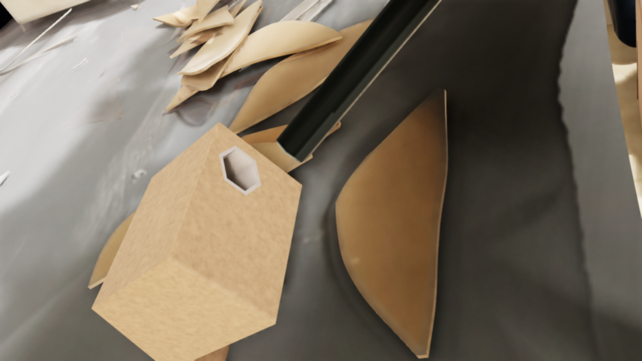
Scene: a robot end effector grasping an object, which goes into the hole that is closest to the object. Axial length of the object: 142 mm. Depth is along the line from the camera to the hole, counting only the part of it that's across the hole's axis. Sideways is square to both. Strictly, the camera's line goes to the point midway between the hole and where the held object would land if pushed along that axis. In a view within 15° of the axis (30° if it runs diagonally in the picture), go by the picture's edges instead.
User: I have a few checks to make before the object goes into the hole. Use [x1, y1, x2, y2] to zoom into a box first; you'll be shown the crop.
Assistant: [130, 40, 390, 300]
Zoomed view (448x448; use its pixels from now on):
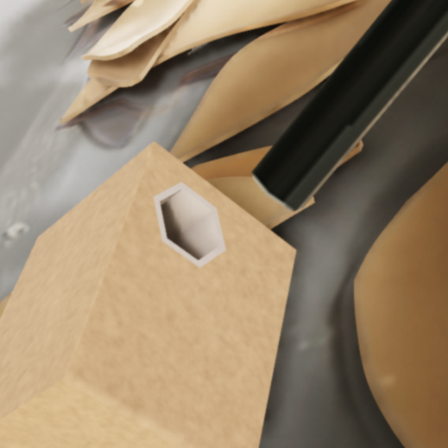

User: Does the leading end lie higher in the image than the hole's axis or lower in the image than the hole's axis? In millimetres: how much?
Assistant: 3.4 mm lower

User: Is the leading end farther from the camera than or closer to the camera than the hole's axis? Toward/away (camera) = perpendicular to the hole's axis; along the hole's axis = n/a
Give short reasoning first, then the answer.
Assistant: Leading end at [275, 193], hole at [190, 223]
Gap along the axis ≈ 21.3 mm
Pushed straight in, it lands at [178, 260]
Its miss has a component of 31.0 px closer to the camera
Scale that way ≈ 4.41 px/mm
Offset = 31.0 / 4.41 = 7.0 mm
=> closer

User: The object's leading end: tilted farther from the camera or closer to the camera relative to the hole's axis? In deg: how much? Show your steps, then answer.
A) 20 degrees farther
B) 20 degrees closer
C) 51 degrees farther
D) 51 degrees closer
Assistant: If it were straight, the object would be seen about 55° from end-on
It's seen about 75° from end-on
Its back end leans 75 - 55 = 20° farther from the camera, so its leading end points closer to the camera
=> B

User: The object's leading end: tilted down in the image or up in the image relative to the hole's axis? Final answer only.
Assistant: down

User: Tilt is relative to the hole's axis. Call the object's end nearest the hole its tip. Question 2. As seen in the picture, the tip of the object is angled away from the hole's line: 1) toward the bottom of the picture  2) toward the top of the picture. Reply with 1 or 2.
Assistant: 1
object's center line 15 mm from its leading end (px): [345, 108]
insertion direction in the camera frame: [-0.70, 0.44, 0.56]
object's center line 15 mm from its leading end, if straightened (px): [354, 138]
